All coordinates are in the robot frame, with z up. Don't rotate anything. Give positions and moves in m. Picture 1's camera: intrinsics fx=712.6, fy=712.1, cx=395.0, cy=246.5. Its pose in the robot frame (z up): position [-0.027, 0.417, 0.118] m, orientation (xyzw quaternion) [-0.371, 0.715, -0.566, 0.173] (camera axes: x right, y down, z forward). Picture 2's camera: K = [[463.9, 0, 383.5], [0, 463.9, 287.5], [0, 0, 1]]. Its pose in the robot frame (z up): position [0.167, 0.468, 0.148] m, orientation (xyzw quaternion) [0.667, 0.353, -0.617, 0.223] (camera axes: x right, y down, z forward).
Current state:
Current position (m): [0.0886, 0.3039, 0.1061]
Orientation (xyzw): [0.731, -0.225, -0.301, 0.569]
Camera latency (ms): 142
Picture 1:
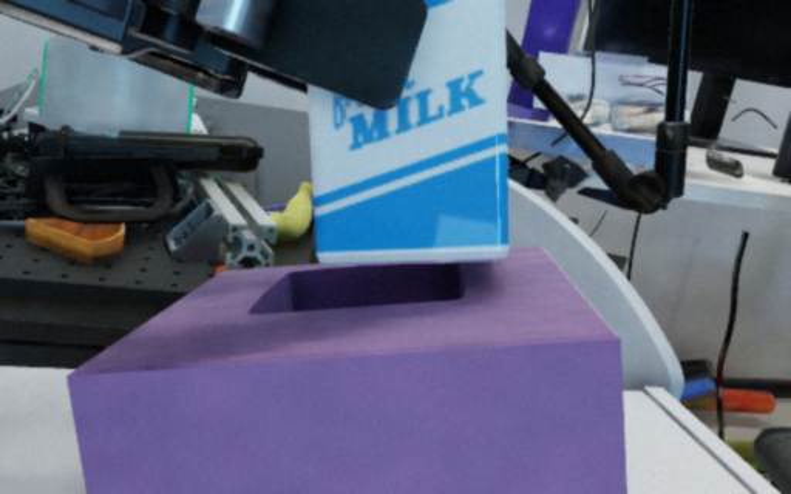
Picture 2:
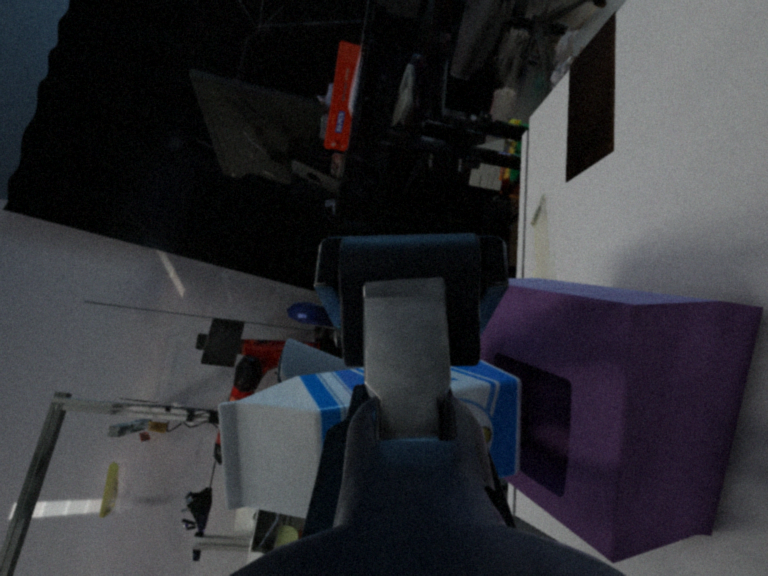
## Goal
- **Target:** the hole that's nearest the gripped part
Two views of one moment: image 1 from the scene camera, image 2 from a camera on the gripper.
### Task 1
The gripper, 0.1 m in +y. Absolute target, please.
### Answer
[0.0886, 0.4039, 0.1061]
